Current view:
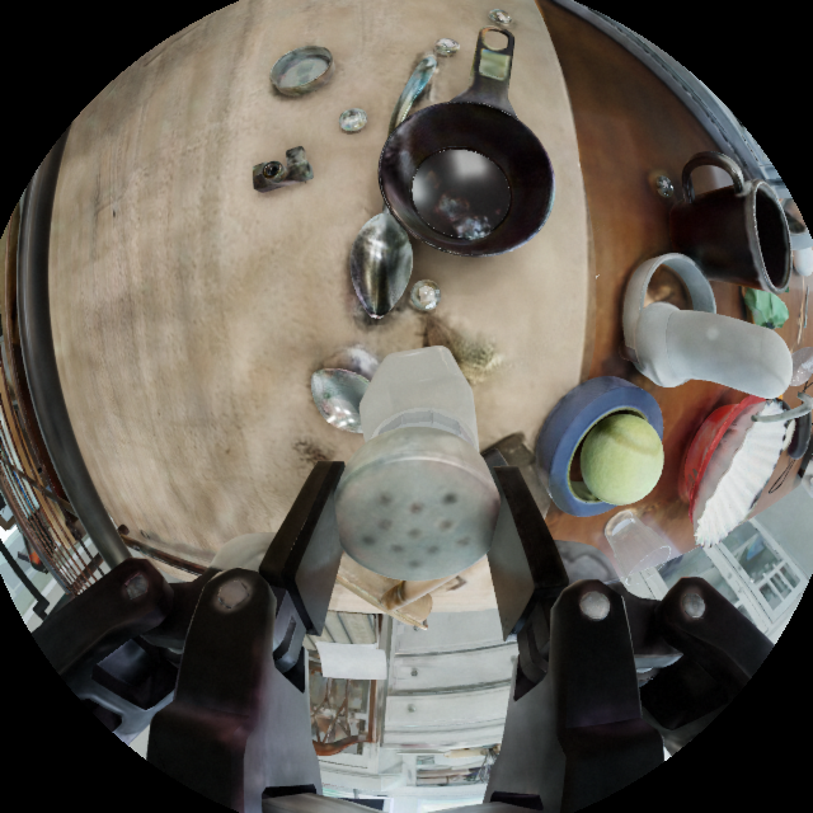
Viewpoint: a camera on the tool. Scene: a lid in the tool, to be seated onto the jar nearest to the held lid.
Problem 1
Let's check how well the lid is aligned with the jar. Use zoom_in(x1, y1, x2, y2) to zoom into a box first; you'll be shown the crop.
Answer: zoom_in(250, 400, 520, 670)
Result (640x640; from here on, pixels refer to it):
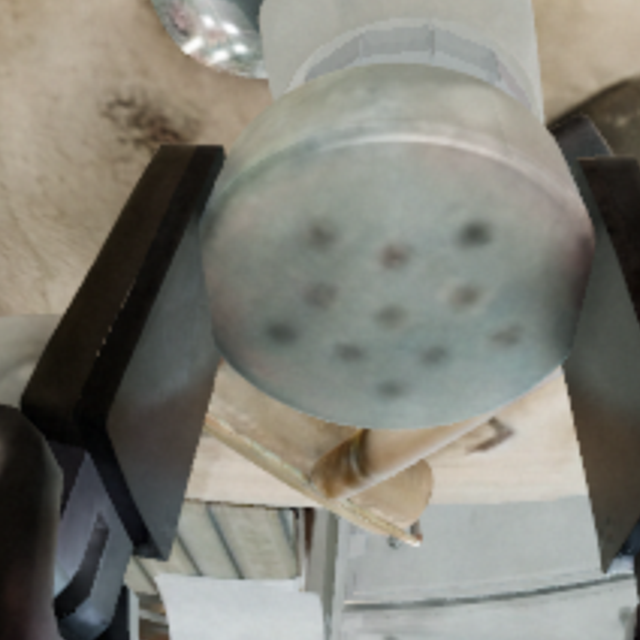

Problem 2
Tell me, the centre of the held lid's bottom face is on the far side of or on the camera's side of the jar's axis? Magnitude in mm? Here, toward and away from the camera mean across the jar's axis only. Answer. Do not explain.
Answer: 2.8 mm to the camera's side

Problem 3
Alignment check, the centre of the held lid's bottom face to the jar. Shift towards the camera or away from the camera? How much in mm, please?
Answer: 2.8 mm away

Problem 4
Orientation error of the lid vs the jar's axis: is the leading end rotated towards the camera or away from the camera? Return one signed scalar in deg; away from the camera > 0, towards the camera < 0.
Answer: +3

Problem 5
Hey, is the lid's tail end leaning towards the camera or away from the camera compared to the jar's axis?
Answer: towards

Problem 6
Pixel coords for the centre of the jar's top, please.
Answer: (411, 170)

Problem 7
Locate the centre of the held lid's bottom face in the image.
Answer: (393, 220)

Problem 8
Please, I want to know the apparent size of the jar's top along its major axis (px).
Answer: 259

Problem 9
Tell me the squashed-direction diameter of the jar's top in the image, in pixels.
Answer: 216

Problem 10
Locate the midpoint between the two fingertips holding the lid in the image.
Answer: (396, 223)

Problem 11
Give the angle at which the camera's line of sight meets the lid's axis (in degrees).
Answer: 34

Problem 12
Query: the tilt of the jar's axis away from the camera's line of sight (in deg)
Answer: 34

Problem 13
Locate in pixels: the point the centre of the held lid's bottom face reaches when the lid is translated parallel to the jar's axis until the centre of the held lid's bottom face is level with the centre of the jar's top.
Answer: (394, 153)

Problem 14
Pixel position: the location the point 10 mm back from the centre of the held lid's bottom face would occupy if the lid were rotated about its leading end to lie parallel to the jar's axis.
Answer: (393, 277)

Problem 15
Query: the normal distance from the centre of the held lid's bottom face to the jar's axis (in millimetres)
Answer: 3.6
